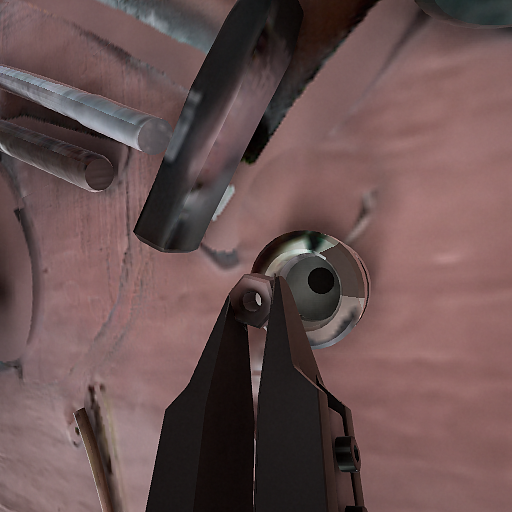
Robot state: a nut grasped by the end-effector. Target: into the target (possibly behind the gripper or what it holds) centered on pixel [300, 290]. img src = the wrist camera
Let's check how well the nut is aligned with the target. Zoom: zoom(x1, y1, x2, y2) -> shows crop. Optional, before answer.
zoom(190, 190, 380, 380)
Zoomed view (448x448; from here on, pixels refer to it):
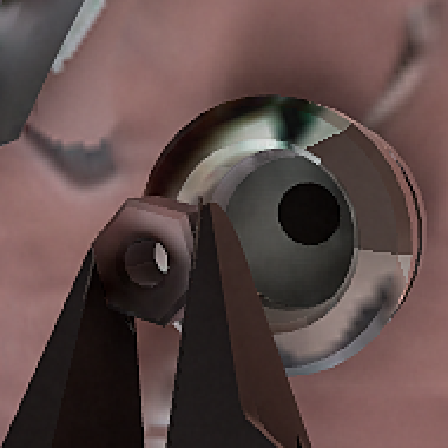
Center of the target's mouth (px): (260, 236)
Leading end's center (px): (177, 253)
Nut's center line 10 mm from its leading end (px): (142, 262)
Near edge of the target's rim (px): (352, 207)
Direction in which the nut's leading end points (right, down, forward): [0.44, 0.02, 0.90]
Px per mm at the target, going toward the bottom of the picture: 7.6
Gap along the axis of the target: 5.4 mm
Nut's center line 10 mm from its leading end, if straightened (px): (142, 263)
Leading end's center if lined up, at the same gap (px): (247, 240)
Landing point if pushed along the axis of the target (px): (193, 248)

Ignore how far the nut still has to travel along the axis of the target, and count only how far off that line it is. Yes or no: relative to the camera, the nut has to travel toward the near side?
Yes

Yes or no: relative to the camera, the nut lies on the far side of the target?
Yes
